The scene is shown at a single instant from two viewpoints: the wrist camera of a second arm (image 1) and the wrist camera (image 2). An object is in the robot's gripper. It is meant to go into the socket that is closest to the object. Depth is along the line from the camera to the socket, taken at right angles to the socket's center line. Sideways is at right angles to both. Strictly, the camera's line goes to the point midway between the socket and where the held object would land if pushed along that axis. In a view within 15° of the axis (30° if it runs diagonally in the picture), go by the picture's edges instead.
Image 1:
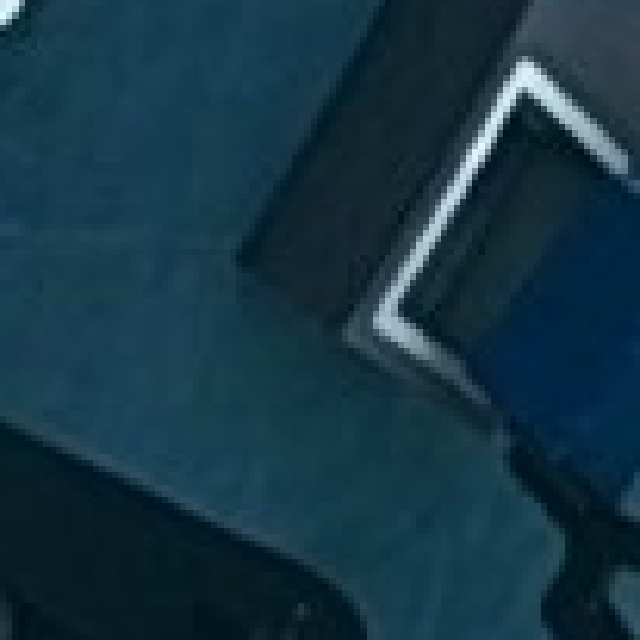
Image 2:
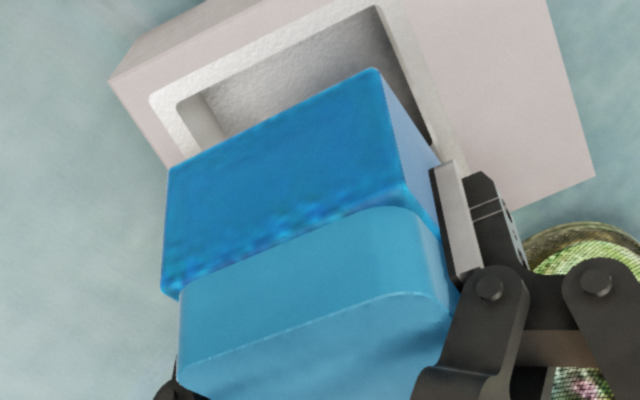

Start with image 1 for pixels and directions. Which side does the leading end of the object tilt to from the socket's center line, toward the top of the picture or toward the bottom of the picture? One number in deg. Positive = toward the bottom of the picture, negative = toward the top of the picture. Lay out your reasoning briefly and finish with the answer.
Leading end at x=556, y=275
30 mm back along its center line: x=629, y=342
If it were straight, that would be at x=629, y=320
The difference has a component of 18.7 px toward the bottom of the picture
At about 4.0 px/mm, that's 18.7 / 4.0 = 4.7 mm
Its tail end leans asin(4.7 / 30) = 9° that way, so its leading end points toward the top of the picture
So: -9

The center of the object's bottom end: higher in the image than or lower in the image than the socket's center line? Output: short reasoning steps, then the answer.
Leading end at x=556, y=275, socket at x=509, y=240
Gap along the axis ≈ 21.3 mm
Pushed straight in, it lands at x=506, y=244
Its miss has a component of 4.7 px toward the bottom of the picture
Scale that way ≈ 3.76 px/mm
Offset = 4.7 / 3.76 = 1.3 mm
So: lower

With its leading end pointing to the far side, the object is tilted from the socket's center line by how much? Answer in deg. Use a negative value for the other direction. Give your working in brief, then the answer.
If it were straight, the object would be seen about 57° from end-on
It's seen about 78° from end-on
Its tail end leans 78 - 57 = 21° to the far side, so its leading end points to the near side
So: -21

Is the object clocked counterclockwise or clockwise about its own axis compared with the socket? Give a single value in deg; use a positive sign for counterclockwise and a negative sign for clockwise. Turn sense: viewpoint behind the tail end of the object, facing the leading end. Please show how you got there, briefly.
Across its leading end, its midline runs from x=486, y=371 to x=624, y=175
Matched to the socket, that would run from x=484, y=371 to x=625, y=177
So it's rolled about 6° counterclockwise
So: 6
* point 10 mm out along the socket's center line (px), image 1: x=532, y=254
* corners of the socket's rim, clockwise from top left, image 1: x=521, y=84, x=614, y=172, x=491, y=384, x=391, y=311
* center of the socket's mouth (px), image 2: x=322, y=148
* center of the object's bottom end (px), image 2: x=323, y=182
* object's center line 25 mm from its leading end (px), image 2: x=333, y=255
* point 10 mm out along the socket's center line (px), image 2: x=324, y=162
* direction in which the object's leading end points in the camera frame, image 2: [-0.10, -0.78, 0.61]
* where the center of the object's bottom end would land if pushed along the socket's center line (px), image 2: x=319, y=150
